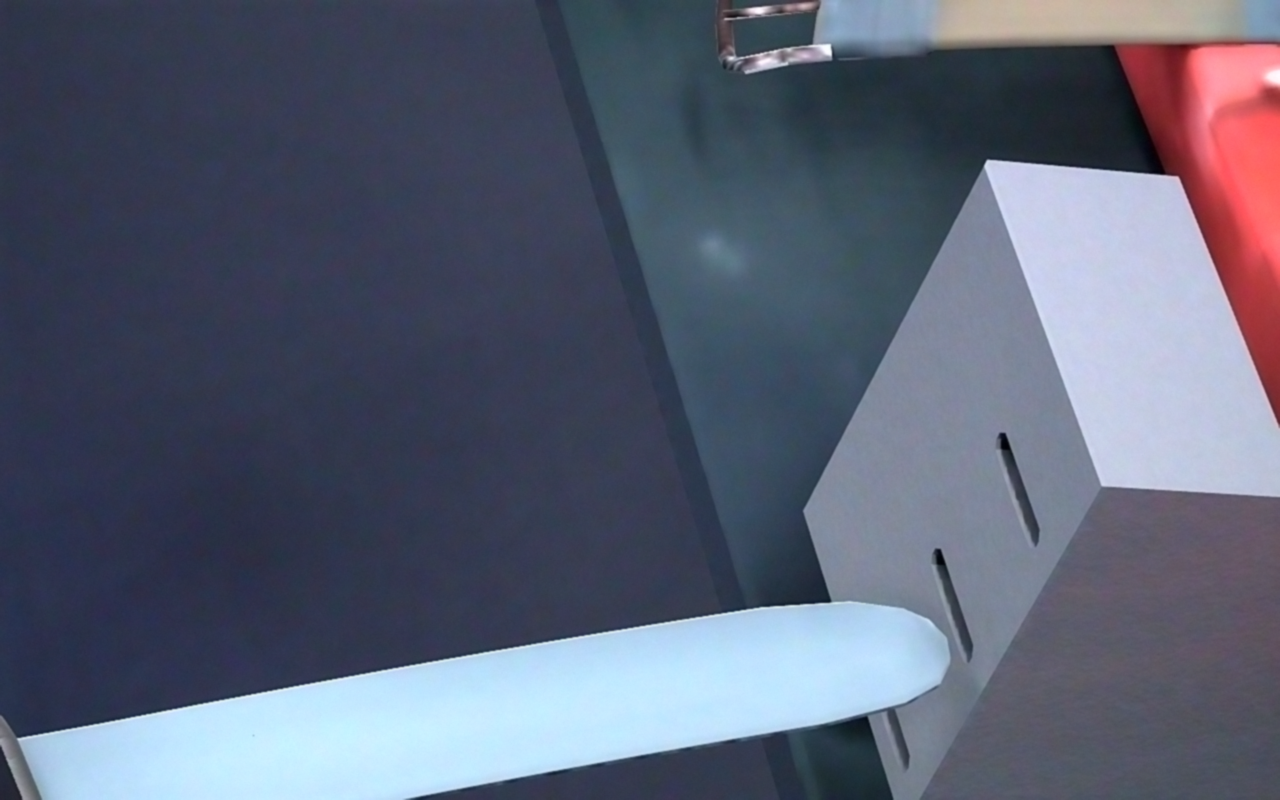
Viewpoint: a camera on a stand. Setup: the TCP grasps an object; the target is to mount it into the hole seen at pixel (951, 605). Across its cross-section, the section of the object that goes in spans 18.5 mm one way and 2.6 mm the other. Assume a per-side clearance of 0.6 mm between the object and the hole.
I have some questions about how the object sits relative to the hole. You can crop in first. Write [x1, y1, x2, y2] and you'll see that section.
[540, 190, 1150, 800]
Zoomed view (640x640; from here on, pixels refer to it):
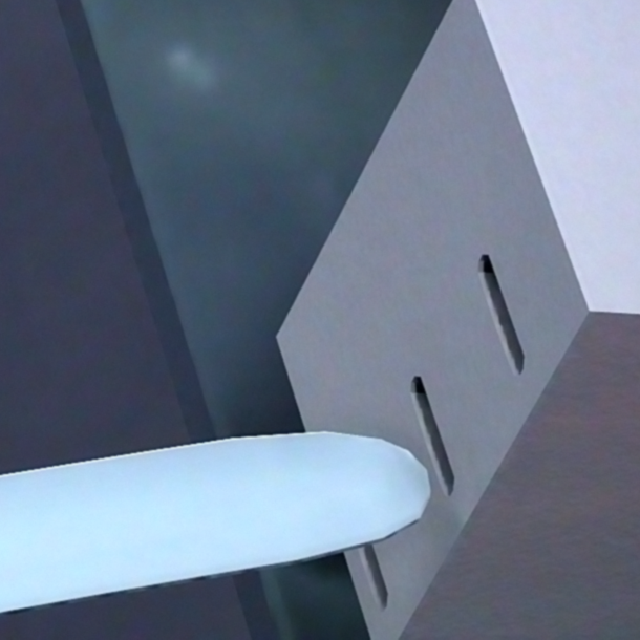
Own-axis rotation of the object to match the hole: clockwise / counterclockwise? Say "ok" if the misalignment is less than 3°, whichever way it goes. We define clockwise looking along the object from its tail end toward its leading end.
ok
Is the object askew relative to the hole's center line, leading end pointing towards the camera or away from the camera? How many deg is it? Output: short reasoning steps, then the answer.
If it were straight, the object would be seen about 64° from end-on
It's seen about 60° from end-on
Its tail end leans 64 - 60 = 4° towards the camera, so its leading end points away from the camera
Answer: Away, 4°
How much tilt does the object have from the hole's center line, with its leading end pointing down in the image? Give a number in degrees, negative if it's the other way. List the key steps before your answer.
Leading end at [423, 475]
50 mm back along its center line: [81, 532]
If it were straight, that would be at [67, 458]
The difference has a component of 73.0 px down in the image
At about 7.95 px/mm, that's 73.0 / 7.95 = 9.2 mm
Its tail end leans asin(9.2 / 50) = 11° that way, so its leading end points up in the image
Answer: -11
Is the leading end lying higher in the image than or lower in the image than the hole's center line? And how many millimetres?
Lower, 5.2 mm
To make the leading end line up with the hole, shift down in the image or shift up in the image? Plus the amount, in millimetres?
Up, 5.2 mm
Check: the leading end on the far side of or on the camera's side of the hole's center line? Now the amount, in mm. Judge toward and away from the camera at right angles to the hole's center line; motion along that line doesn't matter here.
Camera's side, 9.2 mm
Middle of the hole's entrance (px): [431, 436]
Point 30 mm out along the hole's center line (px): [224, 425]
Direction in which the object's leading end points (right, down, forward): [0.89, -0.12, 0.45]
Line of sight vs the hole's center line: 64°
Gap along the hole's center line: 5.5 mm
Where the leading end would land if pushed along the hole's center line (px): [461, 477]
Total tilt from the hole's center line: 11°
